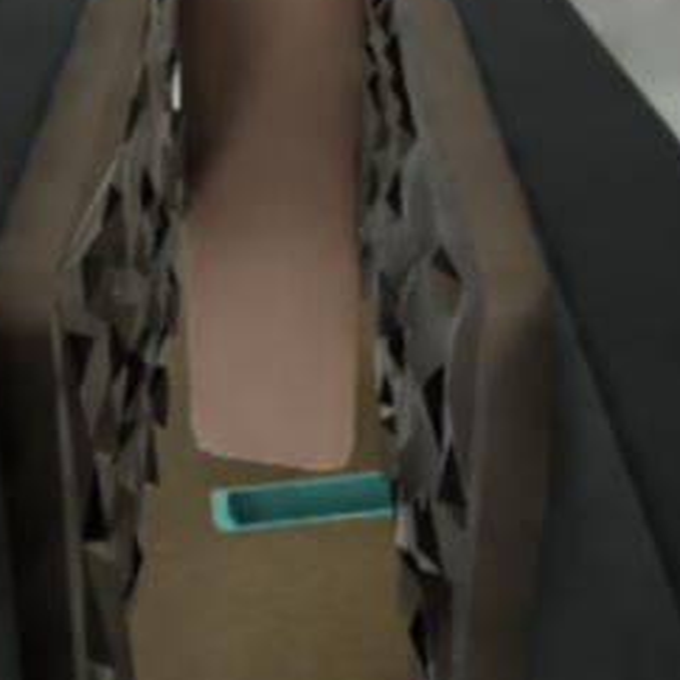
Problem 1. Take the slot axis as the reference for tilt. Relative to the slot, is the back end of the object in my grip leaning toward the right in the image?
Yes
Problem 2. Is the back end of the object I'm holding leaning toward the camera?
No.
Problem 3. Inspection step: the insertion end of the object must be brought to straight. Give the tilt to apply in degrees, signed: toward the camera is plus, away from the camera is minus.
-3.0°
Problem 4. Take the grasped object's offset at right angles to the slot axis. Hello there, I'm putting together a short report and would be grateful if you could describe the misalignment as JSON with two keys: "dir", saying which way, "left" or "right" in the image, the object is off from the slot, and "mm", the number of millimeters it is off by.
{"dir": "left", "mm": 2.5}
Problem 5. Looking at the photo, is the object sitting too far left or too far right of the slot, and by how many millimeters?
Too far left, 2.5 mm
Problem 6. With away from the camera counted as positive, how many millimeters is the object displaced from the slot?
-4.5 mm
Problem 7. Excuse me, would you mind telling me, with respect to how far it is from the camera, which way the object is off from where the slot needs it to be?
Too near the camera
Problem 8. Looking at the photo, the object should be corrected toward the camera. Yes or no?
No
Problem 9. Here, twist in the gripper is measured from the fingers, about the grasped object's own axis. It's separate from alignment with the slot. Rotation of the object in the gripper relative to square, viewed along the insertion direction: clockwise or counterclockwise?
Clockwise
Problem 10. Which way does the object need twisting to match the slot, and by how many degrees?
Counterclockwise, 9.2°
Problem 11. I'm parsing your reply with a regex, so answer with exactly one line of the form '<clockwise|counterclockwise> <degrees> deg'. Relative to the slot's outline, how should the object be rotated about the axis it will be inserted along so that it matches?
counterclockwise 9.2 deg
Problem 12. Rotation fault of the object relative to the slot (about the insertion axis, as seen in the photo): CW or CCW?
CW
